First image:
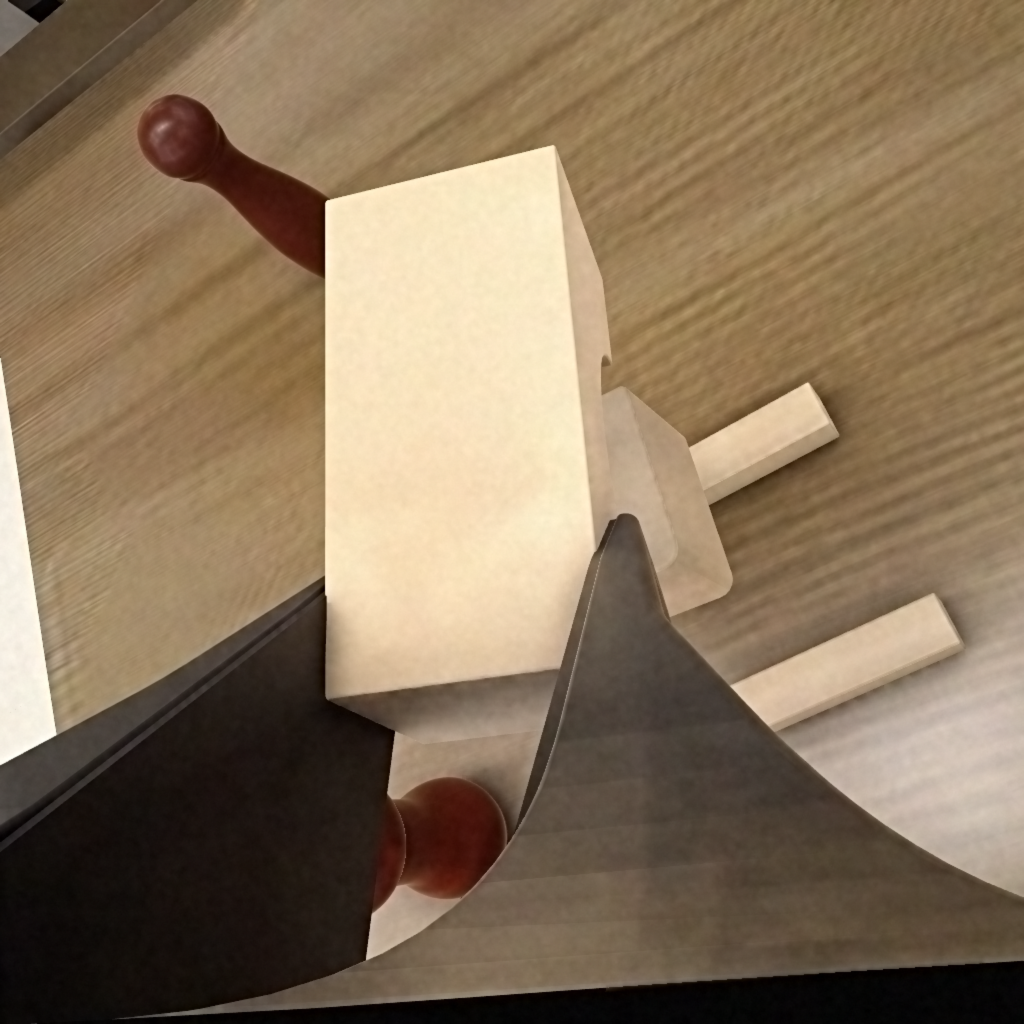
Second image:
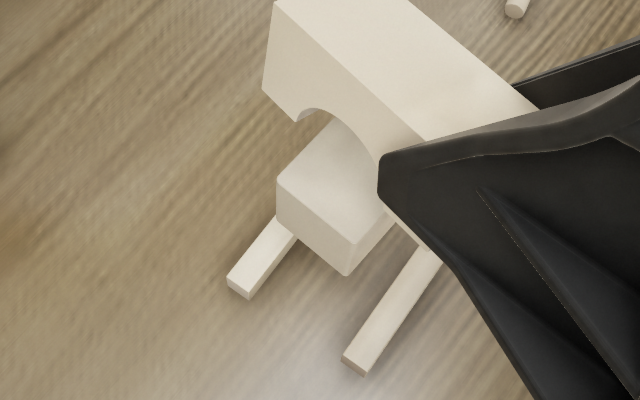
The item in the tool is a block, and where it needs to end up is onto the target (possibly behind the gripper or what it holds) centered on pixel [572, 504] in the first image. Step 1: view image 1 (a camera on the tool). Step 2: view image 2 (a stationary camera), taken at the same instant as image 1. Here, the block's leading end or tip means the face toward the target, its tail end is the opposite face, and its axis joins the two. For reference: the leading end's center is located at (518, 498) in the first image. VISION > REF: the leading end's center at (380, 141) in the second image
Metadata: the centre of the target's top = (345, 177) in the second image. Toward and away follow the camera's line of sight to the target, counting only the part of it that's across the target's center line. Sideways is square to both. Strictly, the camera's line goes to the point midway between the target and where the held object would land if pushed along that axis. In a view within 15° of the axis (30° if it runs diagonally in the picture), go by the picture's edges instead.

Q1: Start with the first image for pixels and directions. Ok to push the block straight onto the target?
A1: No. Tilt the block's tail end 12 deg toward the bottom of the picture and 6 deg away from the viewer, pivoting on its leading end. Turn it 10 deg anticlockwise, as seen from its tail end. Move the block 3 mm toward the top of the picture and 7 mm away from the viewer. Then push it straight on.
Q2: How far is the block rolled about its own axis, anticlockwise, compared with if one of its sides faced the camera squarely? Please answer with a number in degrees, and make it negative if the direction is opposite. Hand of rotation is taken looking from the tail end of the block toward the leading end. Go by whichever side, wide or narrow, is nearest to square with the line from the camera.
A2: -29
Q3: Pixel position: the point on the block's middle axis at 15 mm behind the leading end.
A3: (485, 452)
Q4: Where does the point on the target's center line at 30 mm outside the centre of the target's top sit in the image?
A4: (478, 455)
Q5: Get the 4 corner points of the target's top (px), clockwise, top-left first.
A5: (473, 454), (624, 383), (684, 561), (519, 627)
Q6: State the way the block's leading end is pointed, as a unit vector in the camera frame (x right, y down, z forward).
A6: [0.27, 0.35, 0.90]
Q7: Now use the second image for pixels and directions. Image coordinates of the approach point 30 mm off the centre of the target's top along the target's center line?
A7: (355, 126)
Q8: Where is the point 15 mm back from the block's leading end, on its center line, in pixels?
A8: (394, 101)
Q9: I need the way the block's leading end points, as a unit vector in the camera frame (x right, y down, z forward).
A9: [-0.16, 0.59, 0.79]
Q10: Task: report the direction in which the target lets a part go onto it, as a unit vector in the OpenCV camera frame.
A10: [-0.06, 0.40, 0.91]
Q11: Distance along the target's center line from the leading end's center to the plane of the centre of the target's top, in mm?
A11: 27 mm
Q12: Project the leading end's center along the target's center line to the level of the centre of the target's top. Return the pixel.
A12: (368, 185)
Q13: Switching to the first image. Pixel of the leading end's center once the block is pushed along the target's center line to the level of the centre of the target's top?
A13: (598, 537)
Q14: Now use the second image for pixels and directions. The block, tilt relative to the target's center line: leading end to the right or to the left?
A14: Left
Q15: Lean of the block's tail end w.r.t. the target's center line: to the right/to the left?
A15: Right
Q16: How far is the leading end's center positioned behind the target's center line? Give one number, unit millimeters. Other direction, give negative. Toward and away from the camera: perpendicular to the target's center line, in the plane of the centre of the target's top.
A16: -1
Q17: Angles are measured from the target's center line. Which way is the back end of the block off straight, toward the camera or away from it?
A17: Away from the camera, by 14°.
